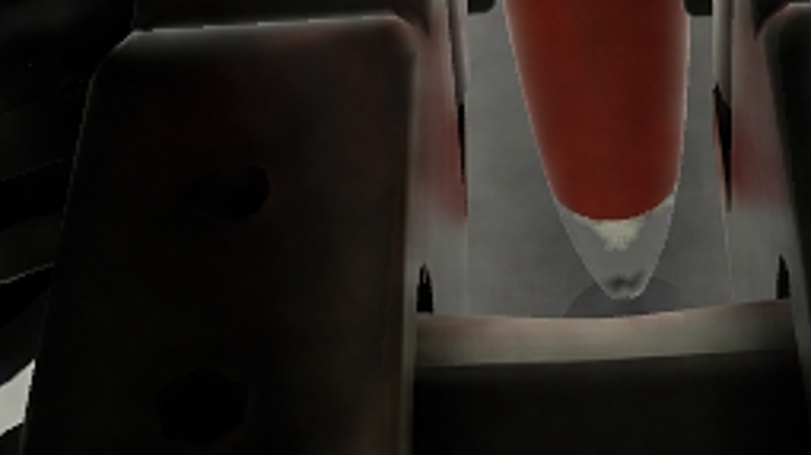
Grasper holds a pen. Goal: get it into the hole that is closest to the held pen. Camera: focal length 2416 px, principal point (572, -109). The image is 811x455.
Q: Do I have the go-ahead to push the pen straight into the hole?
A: No. Swing the pen's rear end 6° towards the camera, pivoting on its leading end. Then guide it straight in.
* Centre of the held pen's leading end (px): (624, 286)
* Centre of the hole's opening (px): (630, 337)
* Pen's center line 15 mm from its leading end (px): (612, 166)
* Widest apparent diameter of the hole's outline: 145 px
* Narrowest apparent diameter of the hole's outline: 128 px
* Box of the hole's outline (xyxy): [558, 273, 703, 402]
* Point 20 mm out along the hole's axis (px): (613, 206)
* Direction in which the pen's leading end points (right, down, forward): [0.07, 0.72, 0.69]
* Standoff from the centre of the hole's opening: 7.5 mm
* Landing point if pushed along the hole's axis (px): (630, 332)
